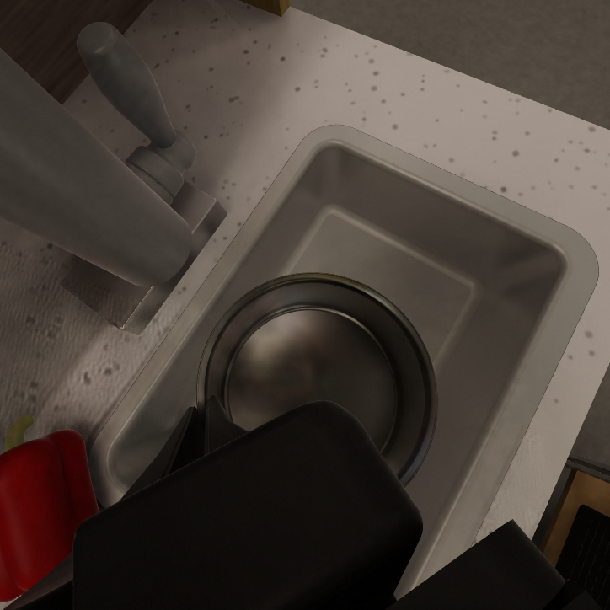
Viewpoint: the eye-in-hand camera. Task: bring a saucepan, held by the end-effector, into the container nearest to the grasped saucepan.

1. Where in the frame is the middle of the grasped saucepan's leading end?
(311,388)
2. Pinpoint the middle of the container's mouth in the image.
(337,360)
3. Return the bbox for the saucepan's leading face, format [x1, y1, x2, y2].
[223, 306, 399, 489]
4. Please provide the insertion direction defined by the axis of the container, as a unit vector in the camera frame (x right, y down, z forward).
[0.11, 0.24, 0.97]
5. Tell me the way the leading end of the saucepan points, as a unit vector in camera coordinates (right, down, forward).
[0.00, 0.41, 0.91]
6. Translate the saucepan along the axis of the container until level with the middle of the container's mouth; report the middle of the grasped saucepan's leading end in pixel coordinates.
(312,386)
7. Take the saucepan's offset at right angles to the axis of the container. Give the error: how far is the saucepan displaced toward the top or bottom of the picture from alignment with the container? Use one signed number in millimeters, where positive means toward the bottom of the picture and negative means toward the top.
+13.4 mm
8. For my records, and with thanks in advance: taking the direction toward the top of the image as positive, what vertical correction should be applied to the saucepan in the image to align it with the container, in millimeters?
+13.4 mm
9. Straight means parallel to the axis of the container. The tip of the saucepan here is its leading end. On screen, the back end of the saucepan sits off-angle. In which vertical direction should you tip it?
Down
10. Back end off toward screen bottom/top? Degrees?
Toward screen top, 10°
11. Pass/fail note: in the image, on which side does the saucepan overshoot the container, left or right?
Left
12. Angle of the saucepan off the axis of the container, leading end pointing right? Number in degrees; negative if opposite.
-6
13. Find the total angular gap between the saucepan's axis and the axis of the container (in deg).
12 deg
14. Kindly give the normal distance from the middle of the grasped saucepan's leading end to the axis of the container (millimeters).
19.4 mm
